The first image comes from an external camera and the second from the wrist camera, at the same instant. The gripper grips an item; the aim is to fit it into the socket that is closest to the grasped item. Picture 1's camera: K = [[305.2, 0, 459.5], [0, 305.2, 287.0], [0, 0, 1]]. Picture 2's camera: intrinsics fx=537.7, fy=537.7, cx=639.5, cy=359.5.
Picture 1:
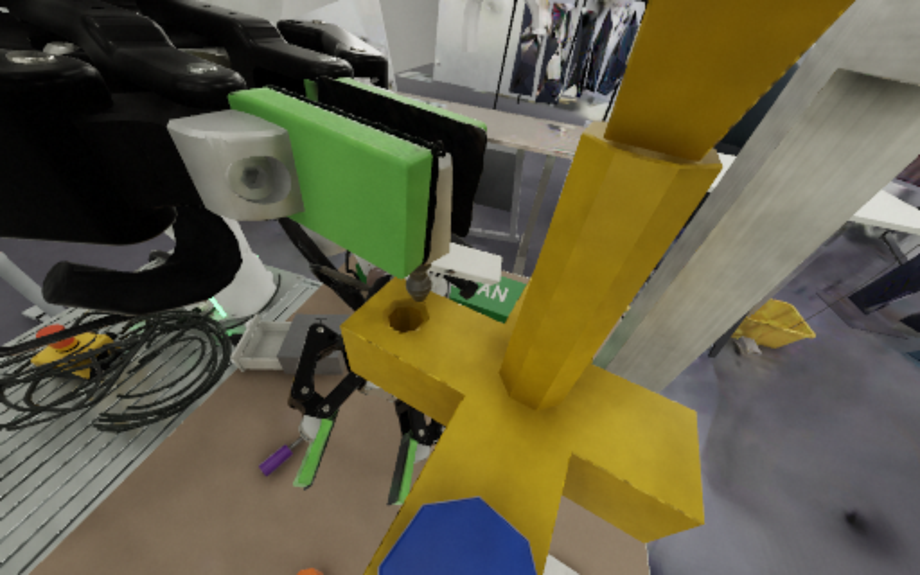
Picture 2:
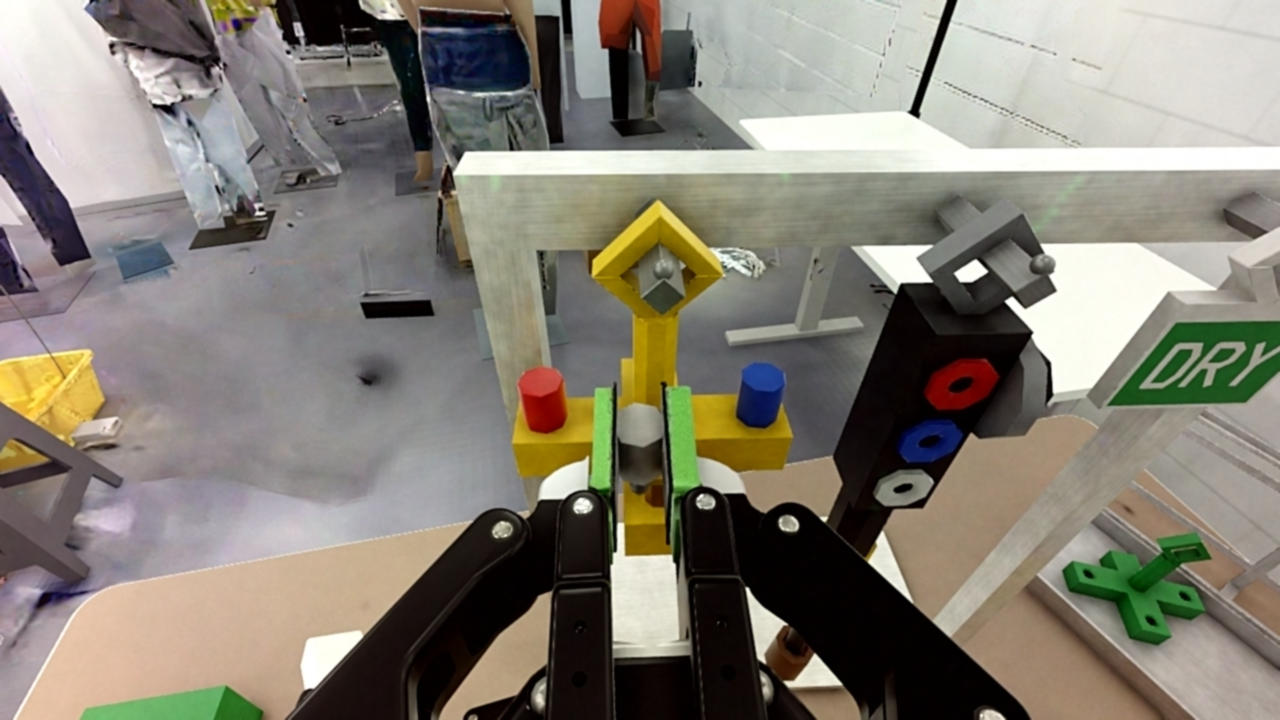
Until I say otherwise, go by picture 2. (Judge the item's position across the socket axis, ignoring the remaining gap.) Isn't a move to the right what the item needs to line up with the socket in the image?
Yes
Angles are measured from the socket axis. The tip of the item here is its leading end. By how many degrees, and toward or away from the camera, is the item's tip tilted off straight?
4.0 degrees, away from the camera.
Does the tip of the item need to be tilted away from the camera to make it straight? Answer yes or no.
no
